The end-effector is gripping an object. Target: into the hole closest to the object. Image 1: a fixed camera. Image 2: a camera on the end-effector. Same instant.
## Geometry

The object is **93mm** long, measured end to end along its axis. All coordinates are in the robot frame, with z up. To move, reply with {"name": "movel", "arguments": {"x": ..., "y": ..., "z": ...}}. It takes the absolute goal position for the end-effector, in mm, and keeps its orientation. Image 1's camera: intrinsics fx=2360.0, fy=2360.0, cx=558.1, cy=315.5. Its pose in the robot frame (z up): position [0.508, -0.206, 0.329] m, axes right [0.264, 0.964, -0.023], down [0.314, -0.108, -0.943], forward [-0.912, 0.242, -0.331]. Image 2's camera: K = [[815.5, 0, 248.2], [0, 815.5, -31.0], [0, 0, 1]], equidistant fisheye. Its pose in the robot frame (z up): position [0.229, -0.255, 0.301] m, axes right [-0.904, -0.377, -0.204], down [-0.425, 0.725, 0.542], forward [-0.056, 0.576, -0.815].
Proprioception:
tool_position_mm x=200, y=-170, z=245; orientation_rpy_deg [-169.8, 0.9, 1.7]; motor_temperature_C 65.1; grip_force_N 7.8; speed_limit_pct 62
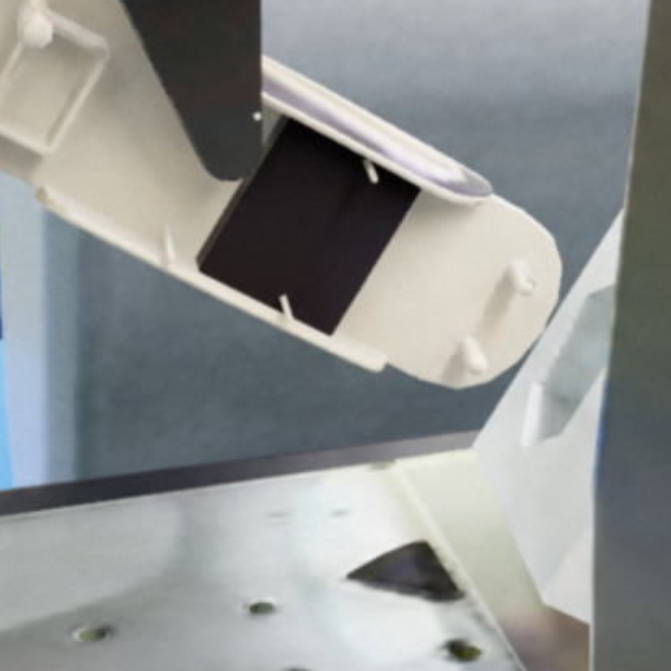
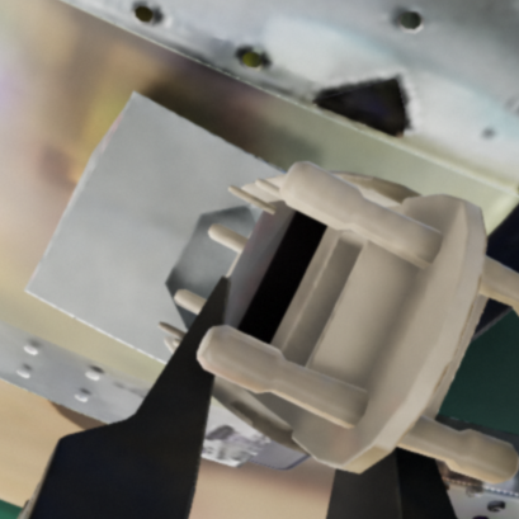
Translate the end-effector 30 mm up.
{"name": "movel", "arguments": {"x": 200, "y": -170, "z": 275}}
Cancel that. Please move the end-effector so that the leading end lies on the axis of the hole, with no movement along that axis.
{"name": "movel", "arguments": {"x": 200, "y": -171, "z": 243}}
